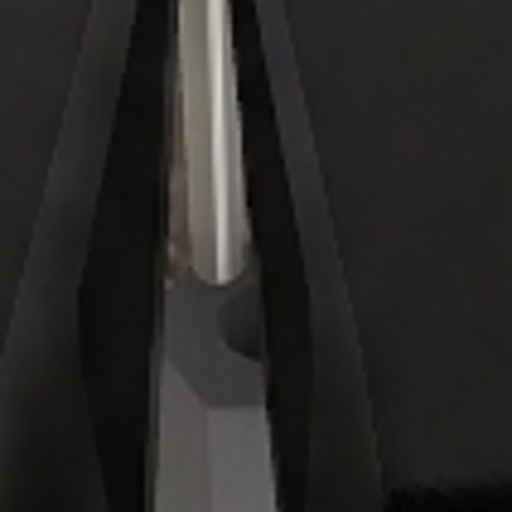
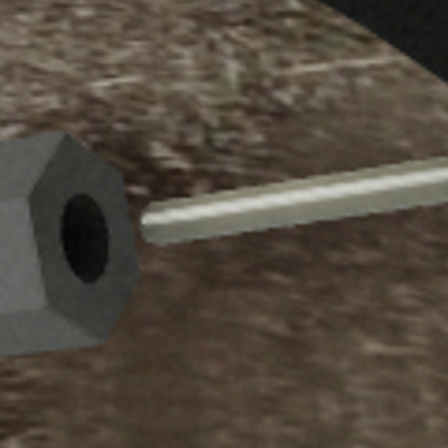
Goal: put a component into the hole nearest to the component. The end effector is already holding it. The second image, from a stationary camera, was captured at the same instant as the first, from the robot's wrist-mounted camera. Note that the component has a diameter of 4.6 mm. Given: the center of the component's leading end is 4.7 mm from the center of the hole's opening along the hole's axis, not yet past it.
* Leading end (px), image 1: (218, 270)
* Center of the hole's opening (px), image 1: (272, 321)
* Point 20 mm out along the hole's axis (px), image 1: (274, 182)
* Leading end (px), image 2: (147, 225)
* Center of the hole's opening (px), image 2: (85, 237)
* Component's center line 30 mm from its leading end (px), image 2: (399, 186)
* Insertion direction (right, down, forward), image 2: [-0.86, 0.09, 0.51]
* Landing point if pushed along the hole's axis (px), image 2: (111, 230)
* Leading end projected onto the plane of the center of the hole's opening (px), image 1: (218, 300)
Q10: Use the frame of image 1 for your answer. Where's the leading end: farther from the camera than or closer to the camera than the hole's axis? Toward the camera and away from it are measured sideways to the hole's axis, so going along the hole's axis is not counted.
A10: Farther
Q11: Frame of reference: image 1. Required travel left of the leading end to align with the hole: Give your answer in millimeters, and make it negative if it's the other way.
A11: -5
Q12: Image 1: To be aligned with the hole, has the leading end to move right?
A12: Yes
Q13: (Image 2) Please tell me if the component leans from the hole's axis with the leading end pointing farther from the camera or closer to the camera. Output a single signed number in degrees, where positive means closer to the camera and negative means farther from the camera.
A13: 0.6
